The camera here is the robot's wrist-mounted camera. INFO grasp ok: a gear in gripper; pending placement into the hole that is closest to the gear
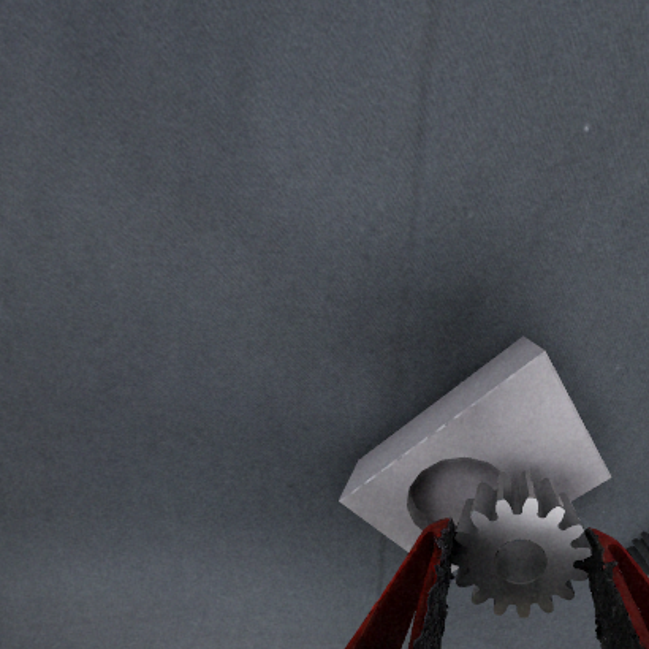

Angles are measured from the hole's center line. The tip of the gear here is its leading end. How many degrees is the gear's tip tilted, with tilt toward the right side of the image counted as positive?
8°
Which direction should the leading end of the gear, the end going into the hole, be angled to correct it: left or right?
left
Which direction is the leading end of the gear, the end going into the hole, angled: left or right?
right
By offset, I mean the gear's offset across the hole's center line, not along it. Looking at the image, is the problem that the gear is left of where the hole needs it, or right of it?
It's right of it.
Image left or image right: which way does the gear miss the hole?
Image right
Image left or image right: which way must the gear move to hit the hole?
Image left
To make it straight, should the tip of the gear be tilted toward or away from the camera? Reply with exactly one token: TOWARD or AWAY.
TOWARD
